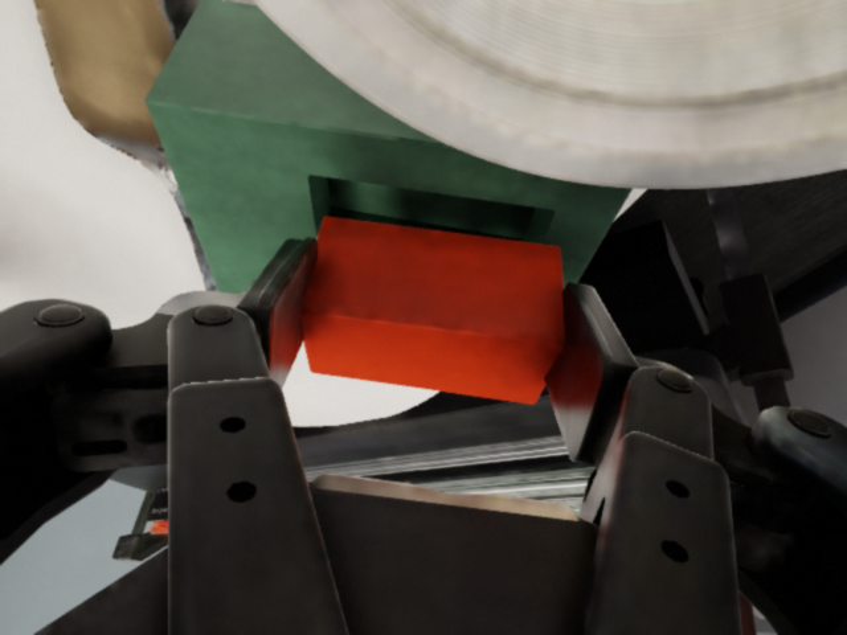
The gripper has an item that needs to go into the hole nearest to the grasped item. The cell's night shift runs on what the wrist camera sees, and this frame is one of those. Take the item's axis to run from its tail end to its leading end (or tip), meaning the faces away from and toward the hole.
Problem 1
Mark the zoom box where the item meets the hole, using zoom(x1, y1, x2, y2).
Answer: zoom(240, 50, 750, 560)
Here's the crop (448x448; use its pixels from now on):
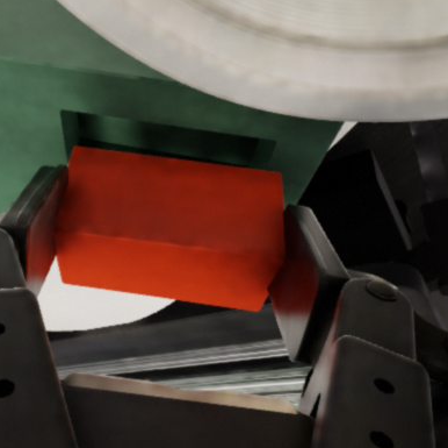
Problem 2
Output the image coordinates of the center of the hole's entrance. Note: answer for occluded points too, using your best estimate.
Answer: (163, 163)
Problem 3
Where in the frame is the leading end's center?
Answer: (172, 190)
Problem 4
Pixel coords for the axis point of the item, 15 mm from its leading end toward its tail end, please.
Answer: (168, 231)
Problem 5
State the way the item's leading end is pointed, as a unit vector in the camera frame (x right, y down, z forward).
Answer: [0.10, -0.81, 0.58]
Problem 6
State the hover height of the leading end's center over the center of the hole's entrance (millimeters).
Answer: 9.5
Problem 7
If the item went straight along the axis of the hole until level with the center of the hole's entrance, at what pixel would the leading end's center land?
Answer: (175, 166)
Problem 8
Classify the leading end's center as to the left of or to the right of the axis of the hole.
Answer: Right
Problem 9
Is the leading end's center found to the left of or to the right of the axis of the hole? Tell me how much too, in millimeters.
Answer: 3.8 mm right
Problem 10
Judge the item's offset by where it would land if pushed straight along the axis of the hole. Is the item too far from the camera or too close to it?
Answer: Too far from the camera, by 0.8 mm.
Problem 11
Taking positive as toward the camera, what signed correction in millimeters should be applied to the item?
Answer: +0.8 mm
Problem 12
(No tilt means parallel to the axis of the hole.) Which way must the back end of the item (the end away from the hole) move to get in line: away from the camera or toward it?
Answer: Away from the camera
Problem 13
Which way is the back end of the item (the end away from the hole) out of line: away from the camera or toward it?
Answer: Toward it
